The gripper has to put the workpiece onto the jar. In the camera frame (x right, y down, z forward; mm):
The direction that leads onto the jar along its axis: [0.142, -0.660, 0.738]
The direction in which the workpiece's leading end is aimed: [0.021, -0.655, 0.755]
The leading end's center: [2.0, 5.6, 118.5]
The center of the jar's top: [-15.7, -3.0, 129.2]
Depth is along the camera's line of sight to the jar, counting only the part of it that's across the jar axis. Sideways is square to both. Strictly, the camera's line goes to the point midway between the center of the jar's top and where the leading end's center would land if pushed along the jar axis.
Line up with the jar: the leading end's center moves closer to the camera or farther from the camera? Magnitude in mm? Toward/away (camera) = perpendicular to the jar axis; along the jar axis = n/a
Farther, 5.2 mm

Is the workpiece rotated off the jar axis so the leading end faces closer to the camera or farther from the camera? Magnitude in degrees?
Farther, 2°

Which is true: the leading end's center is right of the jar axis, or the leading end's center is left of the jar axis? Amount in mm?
Right, 18.8 mm

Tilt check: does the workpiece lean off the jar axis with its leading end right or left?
Left
